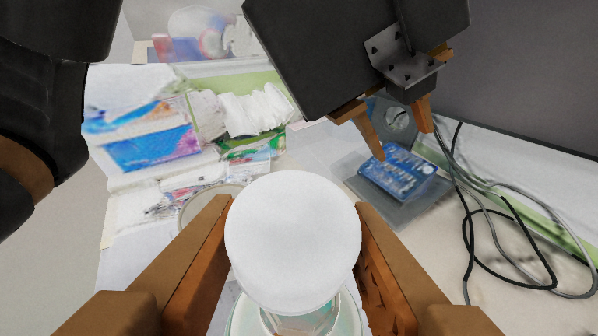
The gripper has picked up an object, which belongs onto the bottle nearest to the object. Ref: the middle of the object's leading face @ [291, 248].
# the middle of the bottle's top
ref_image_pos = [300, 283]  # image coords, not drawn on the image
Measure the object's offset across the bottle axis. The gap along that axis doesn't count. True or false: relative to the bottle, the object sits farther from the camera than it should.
True

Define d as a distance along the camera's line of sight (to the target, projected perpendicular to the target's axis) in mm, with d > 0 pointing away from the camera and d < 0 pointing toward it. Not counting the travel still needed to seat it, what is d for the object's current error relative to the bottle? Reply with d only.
2.4

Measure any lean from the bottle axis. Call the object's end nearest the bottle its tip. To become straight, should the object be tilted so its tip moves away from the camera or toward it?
It should be tilted so its tip moves toward the camera.

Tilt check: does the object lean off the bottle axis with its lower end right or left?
left

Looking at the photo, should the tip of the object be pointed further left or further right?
It should be pointed further right.

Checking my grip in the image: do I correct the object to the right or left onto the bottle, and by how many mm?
Right, 3.3 mm

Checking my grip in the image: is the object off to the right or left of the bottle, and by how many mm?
Left, 3.3 mm
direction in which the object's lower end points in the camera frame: [-0.07, 0.65, 0.75]
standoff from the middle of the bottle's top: 15.6 mm
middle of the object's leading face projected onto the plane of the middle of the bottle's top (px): [290, 275]
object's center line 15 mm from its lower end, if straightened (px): [292, 211]
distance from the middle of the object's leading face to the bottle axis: 4.0 mm
